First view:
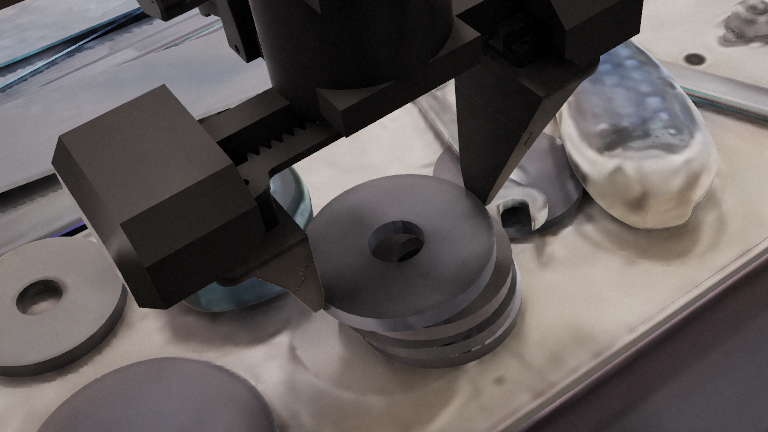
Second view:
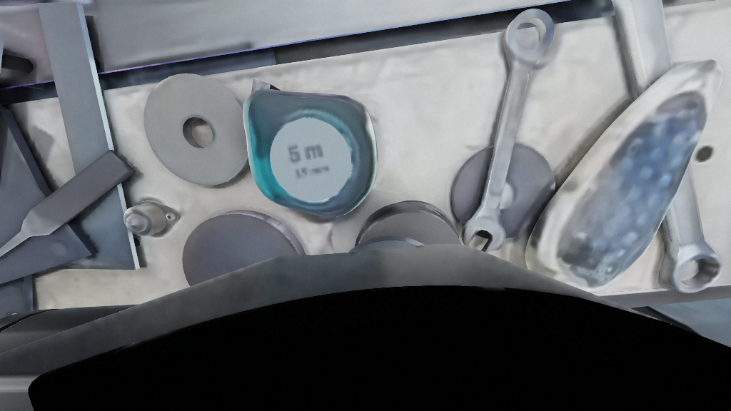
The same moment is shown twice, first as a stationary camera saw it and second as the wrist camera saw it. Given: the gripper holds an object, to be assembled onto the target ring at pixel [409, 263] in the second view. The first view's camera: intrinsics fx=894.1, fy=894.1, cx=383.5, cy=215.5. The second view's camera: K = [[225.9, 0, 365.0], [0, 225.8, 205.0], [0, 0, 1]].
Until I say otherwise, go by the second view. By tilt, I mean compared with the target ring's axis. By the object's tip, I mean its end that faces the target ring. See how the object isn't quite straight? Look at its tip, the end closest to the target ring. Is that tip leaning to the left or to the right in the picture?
Right
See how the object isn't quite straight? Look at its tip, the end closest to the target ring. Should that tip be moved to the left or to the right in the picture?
Left
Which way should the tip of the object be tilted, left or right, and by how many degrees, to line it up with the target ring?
Left, 2.7 degrees
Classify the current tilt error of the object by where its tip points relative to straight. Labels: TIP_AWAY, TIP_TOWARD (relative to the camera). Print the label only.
TIP_AWAY
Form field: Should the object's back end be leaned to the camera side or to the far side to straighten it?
The back end should be leaned 2.5° to the far side.
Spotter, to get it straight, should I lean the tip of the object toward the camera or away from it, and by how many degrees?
Toward the camera, 2.5°
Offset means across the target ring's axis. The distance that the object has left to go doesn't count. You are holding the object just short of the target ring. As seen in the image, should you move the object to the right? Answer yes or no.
Yes
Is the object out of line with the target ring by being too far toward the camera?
No
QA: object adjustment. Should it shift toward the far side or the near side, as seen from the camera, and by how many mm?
Near side, 5.9 mm
